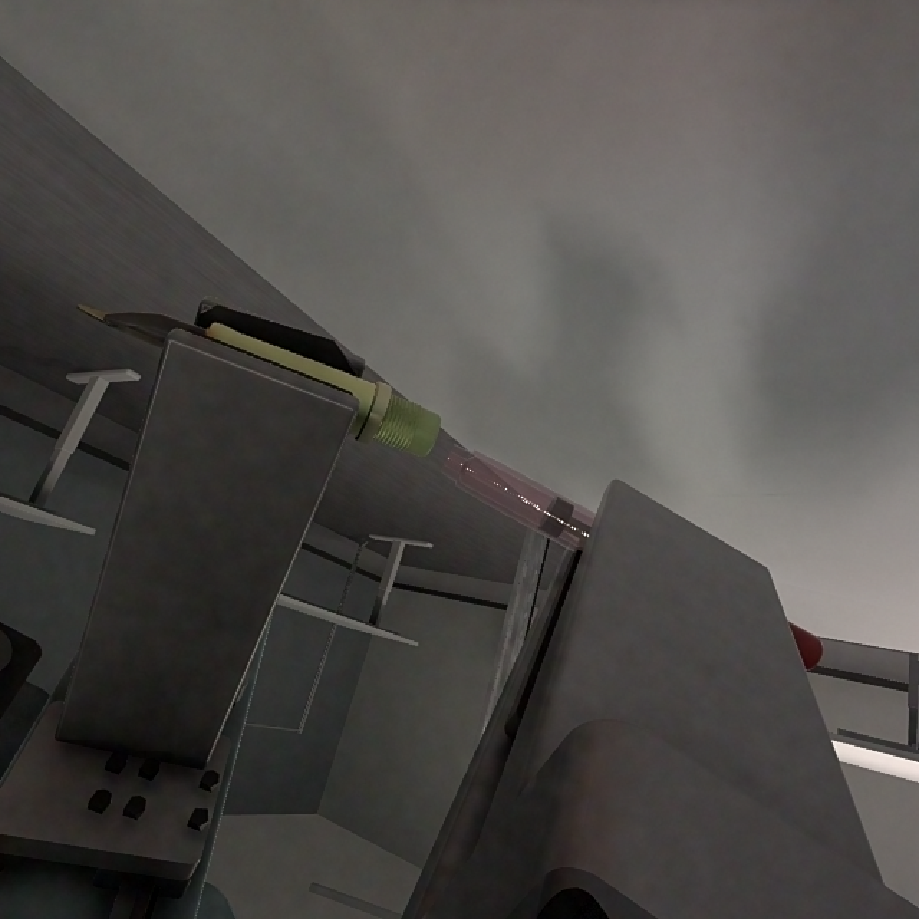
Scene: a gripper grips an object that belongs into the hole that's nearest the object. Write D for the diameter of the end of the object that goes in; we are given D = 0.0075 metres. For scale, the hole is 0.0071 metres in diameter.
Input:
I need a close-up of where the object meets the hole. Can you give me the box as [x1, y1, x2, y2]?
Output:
[410, 350, 640, 580]
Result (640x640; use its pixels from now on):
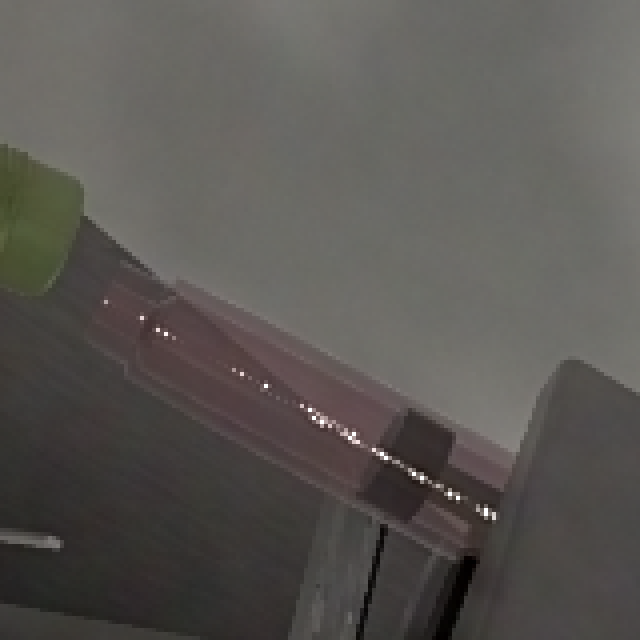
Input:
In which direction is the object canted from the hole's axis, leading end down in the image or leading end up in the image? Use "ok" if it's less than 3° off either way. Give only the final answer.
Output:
up
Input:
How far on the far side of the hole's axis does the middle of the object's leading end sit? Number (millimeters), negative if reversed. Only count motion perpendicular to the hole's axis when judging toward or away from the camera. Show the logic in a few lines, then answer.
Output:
Leading end at (102, 300), hole at (59, 239)
Gap along the axis ≈ 2.5 mm
Pushed straight in, it lands at (66, 286)
Its miss has a component of 24.5 px closer to the camera
Scale that way ≈ 3.66 px/mm
Offset = 24.5 / 3.66 = 6.7 mm
=> -6.7
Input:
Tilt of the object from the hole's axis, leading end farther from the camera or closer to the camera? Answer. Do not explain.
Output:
farther
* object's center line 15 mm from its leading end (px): (315, 415)
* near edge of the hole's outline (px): (71, 243)
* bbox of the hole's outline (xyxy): [36, 188, 82, 291]
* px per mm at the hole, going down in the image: 15.2
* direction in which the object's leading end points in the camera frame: [-0.88, -0.48, 0.02]
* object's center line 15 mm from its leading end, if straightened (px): (311, 381)
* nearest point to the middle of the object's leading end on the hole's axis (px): (93, 253)
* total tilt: 19°
